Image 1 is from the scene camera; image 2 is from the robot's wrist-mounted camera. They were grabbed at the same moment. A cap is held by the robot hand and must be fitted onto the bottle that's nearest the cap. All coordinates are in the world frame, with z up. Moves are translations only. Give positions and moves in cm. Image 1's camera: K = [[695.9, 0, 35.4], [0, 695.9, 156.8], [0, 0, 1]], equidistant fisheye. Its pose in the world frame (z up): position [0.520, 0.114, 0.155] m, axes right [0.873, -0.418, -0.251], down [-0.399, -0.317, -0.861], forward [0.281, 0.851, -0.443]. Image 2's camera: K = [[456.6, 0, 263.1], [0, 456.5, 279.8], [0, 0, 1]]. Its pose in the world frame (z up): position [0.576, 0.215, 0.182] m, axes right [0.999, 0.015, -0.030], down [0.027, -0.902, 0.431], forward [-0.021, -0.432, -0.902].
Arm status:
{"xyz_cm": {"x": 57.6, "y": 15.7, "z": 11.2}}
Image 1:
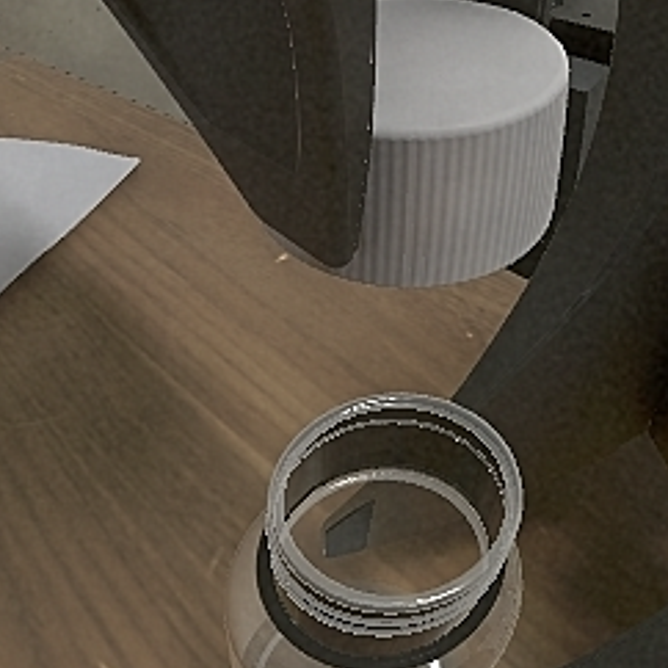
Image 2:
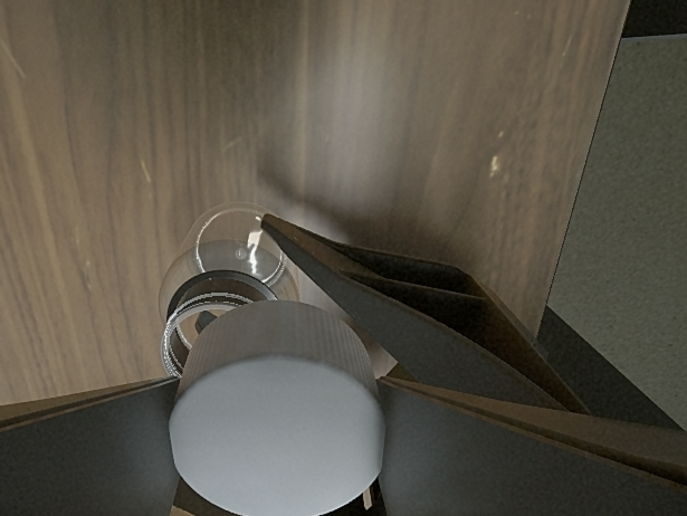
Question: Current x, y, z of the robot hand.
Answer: {"x": 57.6, "y": 15.7, "z": 11.2}
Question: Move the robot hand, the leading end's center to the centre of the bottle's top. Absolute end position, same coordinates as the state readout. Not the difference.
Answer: {"x": 56.0, "y": 14.2, "z": 8.3}
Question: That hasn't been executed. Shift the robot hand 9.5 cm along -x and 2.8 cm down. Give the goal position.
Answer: {"x": 48.1, "y": 15.7, "z": 8.4}
